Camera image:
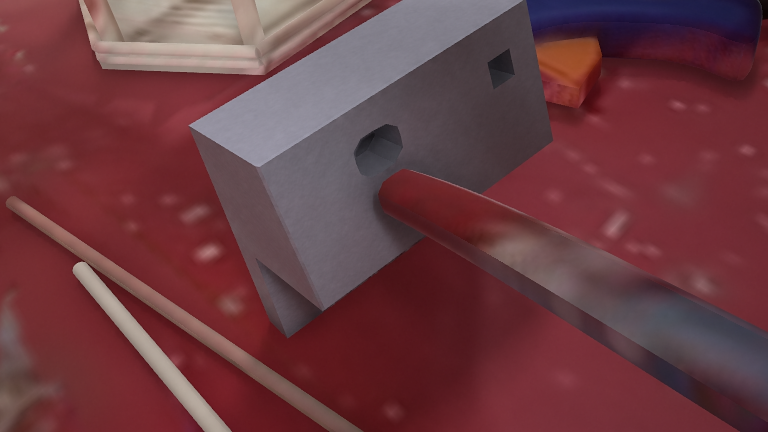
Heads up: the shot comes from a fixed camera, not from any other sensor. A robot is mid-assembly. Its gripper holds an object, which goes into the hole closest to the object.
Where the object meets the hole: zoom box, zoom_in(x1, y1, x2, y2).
zoom_in(280, 90, 540, 350)
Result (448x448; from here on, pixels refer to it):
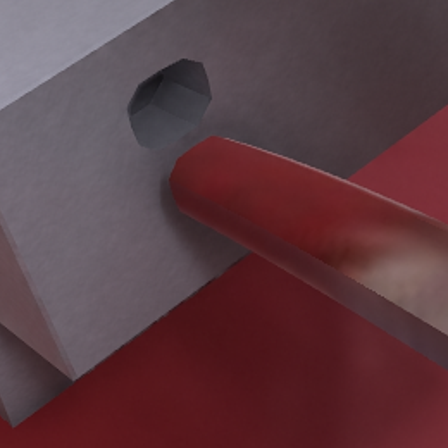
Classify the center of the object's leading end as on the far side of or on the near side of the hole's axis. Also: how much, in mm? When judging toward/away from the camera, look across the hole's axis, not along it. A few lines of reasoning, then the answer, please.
Leading end at (203, 173), hole at (170, 104)
Gap along the axis ≈ 5.7 mm
Pushed straight in, it lands at (174, 158)
Its miss has a component of 26.8 px to the far side
Scale that way ≈ 6.55 px/mm
Offset = 26.8 / 6.55 = 4.1 mm
Answer: far side, 4.1 mm
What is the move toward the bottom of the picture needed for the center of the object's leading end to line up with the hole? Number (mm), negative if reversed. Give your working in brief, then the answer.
Leading end at (203, 173), hole at (170, 104)
Gap along the axis ≈ 5.7 mm
Pushed straight in, it lands at (174, 158)
Its miss has a component of 47.3 px toward the bottom of the picture
Scale that way ≈ 8.57 px/mm
Offset = 47.3 / 8.57 = 5.5 mm
Answer: -5.5
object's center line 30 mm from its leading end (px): (384, 265)
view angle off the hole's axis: 39°
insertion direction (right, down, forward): [-0.58, -0.33, 0.74]
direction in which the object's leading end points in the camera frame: [-0.58, -0.33, 0.75]
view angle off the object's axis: 42°
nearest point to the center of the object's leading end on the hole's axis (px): (200, 117)
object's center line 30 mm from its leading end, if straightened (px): (385, 266)
